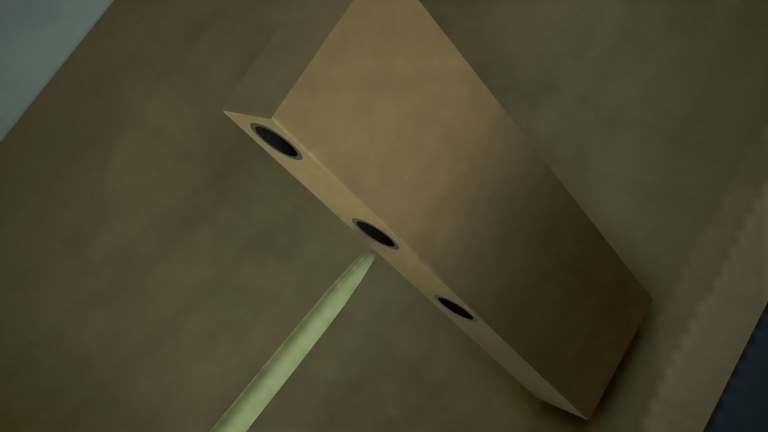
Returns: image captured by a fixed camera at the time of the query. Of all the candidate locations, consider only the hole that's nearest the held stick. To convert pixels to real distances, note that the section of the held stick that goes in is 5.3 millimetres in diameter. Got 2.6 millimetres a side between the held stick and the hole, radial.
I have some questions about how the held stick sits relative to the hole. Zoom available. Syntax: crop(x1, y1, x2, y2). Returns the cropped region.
crop(260, 200, 410, 350)
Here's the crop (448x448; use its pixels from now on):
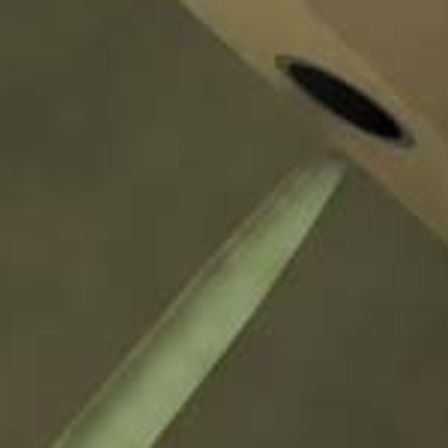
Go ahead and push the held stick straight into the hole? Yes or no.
No. Tilt the held stick's rear end 6 deg right and 17 deg away from the camera, pivoting on its leading end. Shift the held stick 2.0 mm toward the camera. Then guide it straight in.
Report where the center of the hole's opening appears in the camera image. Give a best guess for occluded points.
[344, 101]
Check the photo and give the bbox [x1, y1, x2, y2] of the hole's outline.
[288, 63, 402, 139]
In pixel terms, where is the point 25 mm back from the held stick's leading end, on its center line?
[150, 384]
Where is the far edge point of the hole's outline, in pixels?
[337, 114]
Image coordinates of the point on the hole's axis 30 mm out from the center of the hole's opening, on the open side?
[138, 426]
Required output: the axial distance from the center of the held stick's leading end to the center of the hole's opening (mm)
3.5 mm
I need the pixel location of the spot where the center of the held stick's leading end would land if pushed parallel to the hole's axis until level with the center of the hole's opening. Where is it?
[359, 117]
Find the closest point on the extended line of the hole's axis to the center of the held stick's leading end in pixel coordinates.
[321, 138]
